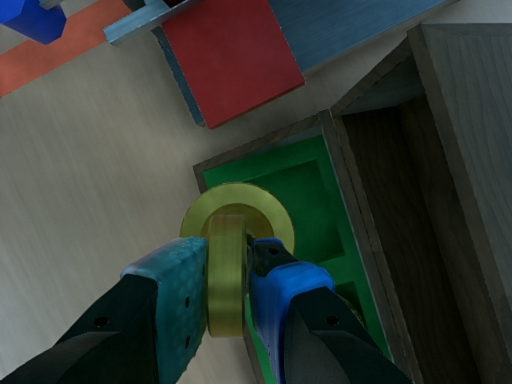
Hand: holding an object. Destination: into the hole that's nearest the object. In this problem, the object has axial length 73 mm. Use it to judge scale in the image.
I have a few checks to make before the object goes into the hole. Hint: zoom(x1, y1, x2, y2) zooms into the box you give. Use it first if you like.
zoom(80, 60, 390, 370)
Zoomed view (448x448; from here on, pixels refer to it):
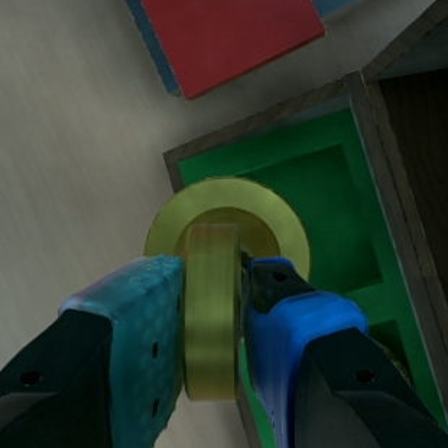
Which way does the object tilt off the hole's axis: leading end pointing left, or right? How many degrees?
left, 9°
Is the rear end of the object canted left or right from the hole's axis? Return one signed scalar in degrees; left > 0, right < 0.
-9
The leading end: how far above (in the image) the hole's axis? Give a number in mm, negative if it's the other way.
-3.8
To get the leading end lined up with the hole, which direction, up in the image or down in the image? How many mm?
up, 3.8 mm
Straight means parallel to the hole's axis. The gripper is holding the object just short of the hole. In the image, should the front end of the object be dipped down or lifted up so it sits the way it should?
down
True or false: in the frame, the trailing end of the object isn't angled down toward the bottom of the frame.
False
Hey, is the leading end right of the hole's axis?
no
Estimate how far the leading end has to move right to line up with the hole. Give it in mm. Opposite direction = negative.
12.1
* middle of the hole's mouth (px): (291, 231)
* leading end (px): (228, 256)
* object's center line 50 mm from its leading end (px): (217, 299)
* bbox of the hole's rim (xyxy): [201, 139, 384, 321]
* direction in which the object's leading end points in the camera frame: [0.00, -0.05, 1.00]
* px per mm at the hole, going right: 3.4
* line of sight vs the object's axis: 9°
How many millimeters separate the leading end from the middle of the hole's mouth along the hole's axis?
Can't tell exactly when looking along the axis: roughly 31 to 52 mm. A look from the side would help.
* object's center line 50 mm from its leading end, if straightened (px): (174, 286)
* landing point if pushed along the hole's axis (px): (251, 244)
